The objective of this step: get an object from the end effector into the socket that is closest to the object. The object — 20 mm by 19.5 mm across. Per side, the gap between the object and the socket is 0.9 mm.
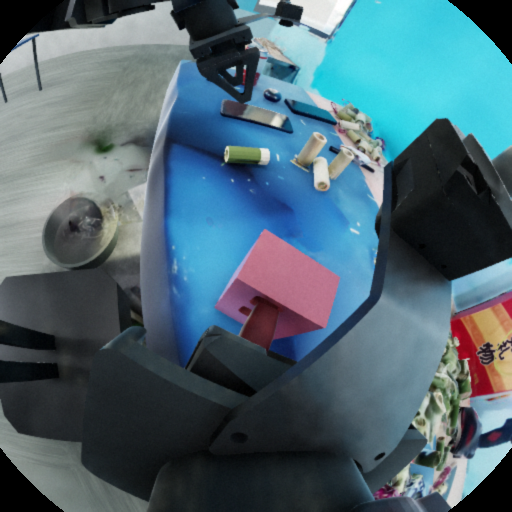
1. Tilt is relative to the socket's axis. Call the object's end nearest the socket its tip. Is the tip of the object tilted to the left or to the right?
The tip is tilted to the left.
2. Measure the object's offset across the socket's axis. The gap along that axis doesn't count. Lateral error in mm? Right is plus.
2 mm
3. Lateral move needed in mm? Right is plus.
-2 mm
